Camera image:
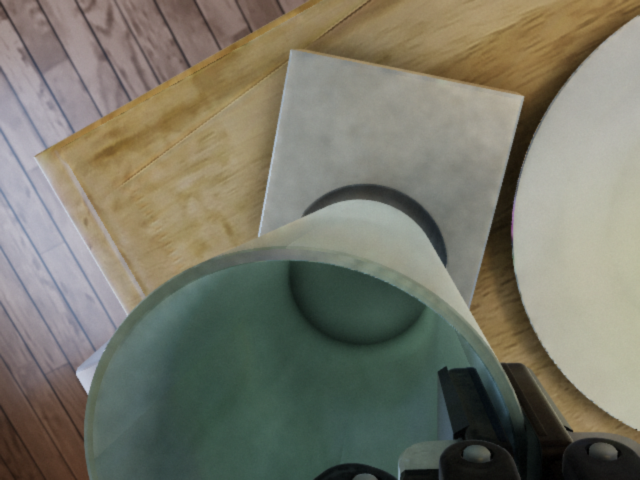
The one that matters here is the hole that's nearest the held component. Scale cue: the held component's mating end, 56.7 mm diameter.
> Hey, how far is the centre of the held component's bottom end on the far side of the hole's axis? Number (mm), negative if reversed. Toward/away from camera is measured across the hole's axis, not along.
2.7

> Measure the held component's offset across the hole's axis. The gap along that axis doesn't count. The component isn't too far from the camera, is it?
Yes, it is.

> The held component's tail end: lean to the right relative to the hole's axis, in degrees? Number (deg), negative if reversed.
0

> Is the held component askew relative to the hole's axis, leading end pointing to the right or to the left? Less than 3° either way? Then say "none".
none

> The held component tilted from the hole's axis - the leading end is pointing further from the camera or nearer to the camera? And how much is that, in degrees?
0°

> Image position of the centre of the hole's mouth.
(365,263)

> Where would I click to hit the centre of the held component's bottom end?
(360,274)

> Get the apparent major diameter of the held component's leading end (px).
155 px

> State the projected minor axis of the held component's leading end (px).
146 px

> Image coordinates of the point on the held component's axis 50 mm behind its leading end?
(344,324)

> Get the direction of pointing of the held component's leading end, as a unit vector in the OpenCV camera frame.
[0.15, -0.25, 0.96]

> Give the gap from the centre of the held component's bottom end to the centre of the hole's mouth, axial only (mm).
6.6 mm

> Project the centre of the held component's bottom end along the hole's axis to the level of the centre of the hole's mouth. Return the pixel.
(362,269)
